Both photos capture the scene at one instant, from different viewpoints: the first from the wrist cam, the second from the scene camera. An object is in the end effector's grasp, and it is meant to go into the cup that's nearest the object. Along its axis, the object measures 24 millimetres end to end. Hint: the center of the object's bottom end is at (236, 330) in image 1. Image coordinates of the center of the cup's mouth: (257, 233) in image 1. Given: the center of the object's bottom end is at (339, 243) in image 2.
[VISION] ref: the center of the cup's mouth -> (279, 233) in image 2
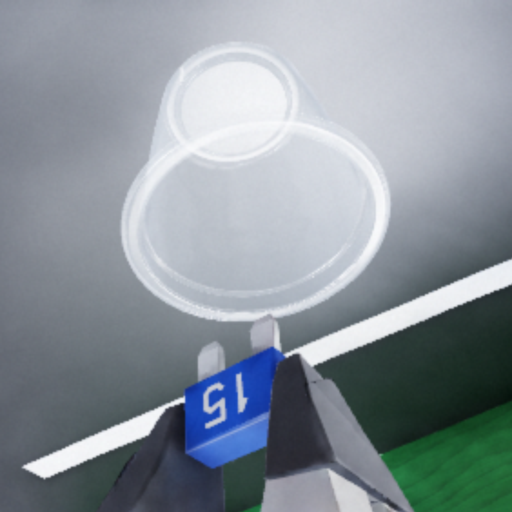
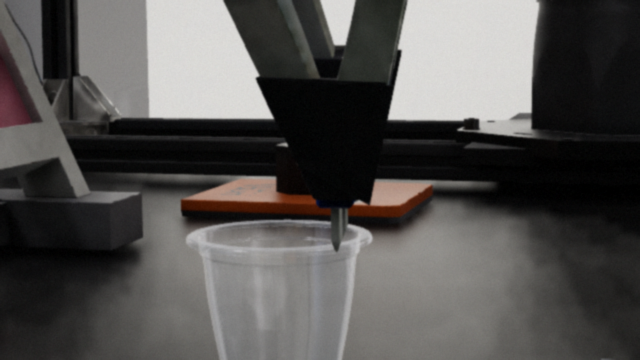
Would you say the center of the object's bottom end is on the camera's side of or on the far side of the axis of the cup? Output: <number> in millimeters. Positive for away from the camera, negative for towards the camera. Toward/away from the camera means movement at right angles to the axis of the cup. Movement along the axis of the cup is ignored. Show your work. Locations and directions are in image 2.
Image 2: leading end at (339, 243), cup at (279, 233)
Image 1: leading end at (236, 330), cup at (257, 233)
Let g be the gap along the axis, d the offset away from image 2's camera, and s the offset to the right in image 2
s ≈ 13.7 mm
In image 2 it looks -2.4 mm out along the axis: 0.99 g + 0.16 d = -2.4
In image 1 it looks -7.0 mm across the axis (right is positive): 0.81 d + 0.58 s = -7.0
Solving: g = 0.6 mm, d = -18.5 mm
So: -18.5

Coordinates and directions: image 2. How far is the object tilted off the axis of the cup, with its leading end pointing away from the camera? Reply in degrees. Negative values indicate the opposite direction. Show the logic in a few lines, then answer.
Leading end at (339, 243)
10 mm back along its center line: (339, 199)
If it were straight, that would be at (339, 198)
The difference has a component of 0.5 px towards the camera
At about 0.64 px/mm, that's 0.5 / 0.64 = 0.8 mm
Its back end leans asin(0.8 / 10) = 5° that way, so its leading end points away from the camera
So: 5

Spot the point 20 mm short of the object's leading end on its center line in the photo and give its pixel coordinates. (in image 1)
(242, 423)

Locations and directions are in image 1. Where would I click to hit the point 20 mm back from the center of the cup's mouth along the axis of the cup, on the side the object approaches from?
(274, 325)

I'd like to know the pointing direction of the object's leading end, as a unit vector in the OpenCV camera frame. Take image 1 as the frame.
[-0.03, -0.80, 0.60]

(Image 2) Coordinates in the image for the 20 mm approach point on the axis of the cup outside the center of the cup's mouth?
(278, 148)

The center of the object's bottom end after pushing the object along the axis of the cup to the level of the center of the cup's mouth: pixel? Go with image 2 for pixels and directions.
(339, 246)

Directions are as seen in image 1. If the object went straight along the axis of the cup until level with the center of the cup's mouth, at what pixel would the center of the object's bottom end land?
(235, 328)

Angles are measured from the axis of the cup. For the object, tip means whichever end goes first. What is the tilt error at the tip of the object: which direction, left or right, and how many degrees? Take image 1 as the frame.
Right, 4°

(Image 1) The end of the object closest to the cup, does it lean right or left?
It leans right.
